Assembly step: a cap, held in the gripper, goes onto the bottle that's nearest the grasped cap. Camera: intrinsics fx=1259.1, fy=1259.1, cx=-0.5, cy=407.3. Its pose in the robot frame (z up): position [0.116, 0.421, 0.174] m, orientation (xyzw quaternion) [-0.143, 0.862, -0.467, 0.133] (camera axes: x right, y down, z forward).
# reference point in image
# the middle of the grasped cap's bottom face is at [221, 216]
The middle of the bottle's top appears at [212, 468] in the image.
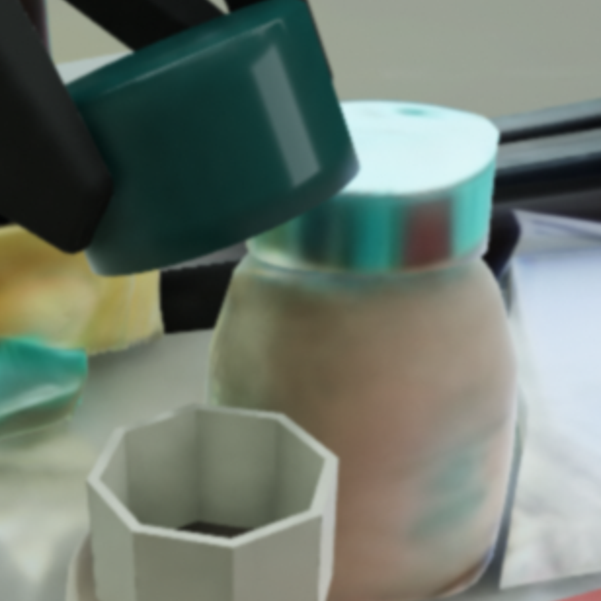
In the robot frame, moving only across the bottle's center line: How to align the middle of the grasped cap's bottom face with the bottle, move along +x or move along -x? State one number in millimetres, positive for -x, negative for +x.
4.4

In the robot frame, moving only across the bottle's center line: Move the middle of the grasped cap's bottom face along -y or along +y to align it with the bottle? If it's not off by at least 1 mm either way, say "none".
+y

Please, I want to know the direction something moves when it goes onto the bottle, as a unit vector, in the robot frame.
[0.00, 0.00, -1.00]

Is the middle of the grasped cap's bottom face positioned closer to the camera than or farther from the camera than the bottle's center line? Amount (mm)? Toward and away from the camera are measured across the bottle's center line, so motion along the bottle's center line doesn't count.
23.9 mm farther

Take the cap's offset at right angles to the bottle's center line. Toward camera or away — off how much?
23.9 mm away from the camera.

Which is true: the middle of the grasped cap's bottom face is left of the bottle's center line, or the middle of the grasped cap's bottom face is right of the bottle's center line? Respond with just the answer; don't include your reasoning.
Right

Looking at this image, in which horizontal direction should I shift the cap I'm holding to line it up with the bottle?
To the left.

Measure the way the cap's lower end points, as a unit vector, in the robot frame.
[-0.37, 0.11, -0.92]

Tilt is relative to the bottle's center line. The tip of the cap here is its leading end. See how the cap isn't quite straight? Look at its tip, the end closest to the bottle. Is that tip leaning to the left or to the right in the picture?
Right

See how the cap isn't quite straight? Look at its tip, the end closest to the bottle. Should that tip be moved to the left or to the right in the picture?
Left

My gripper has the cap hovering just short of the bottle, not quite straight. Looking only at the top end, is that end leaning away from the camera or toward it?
Away from the camera.

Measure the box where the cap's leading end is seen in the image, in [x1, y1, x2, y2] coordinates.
[91, 158, 360, 276]

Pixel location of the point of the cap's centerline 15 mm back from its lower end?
[179, 104]

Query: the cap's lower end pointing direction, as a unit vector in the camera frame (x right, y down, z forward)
[0.39, 0.88, 0.27]

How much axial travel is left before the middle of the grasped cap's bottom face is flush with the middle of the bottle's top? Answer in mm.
22.3 mm
